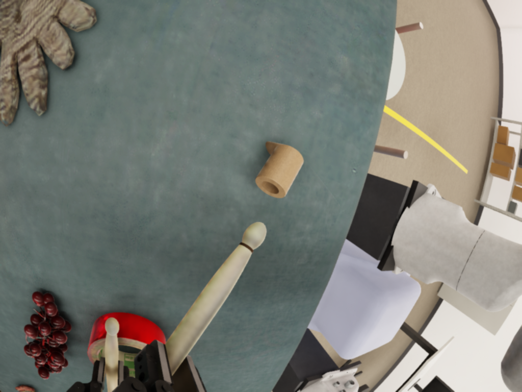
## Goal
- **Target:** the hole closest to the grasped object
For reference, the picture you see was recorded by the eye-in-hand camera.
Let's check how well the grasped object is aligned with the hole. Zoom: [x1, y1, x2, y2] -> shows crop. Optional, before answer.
[180, 120, 340, 280]
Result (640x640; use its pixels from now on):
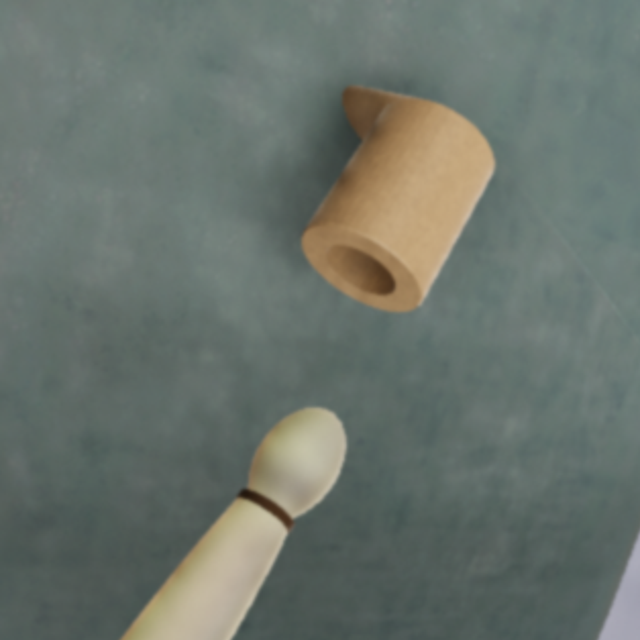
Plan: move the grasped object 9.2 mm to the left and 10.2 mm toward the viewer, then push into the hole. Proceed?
Not yet. That move goes the wrong way. Swing the grasped object's back end 3° to the right and 4° away from the viewer, pivoting on its leading end. Move the grasped object 9.2 mm to the left and 10.2 mm away from the viewer. Then guide it straight in.
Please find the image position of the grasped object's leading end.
(330, 413)
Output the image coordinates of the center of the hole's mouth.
(360, 270)
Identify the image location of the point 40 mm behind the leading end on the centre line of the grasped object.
(210, 592)
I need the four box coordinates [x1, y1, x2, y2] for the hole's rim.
[325, 244, 395, 295]
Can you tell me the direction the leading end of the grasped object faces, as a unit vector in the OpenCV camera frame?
[0.52, -0.73, 0.44]
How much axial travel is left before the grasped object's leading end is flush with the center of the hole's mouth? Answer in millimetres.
33.5 mm
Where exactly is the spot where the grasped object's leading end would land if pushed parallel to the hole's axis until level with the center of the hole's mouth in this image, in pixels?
(410, 274)
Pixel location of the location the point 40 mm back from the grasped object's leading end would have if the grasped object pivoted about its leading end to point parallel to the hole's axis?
(220, 600)
